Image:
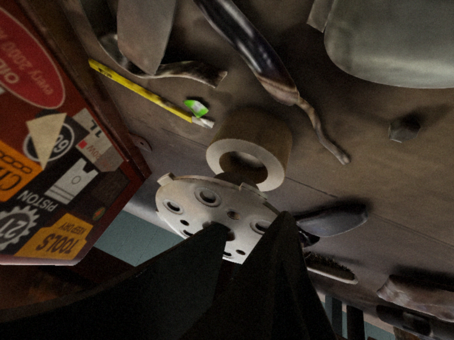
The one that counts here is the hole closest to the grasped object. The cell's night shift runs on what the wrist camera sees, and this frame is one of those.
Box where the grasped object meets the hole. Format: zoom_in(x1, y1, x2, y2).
zoom_in(200, 130, 310, 240)
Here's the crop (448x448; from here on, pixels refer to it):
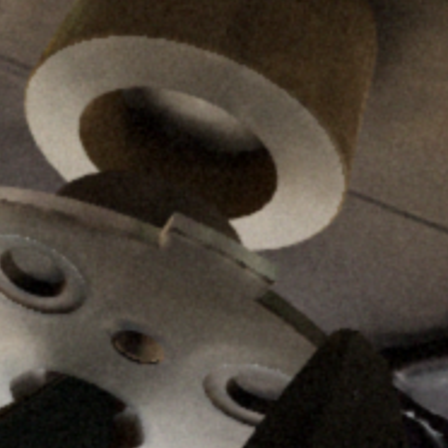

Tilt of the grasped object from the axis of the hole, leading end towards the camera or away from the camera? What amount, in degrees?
13 degrees away
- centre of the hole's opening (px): (173, 160)
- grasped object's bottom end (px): (142, 247)
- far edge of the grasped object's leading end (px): (120, 301)
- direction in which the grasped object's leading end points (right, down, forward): [0.33, -0.63, 0.70]
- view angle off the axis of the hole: 56 degrees
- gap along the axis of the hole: 26.4 mm
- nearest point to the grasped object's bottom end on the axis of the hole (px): (138, 247)
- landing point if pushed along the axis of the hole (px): (178, 160)
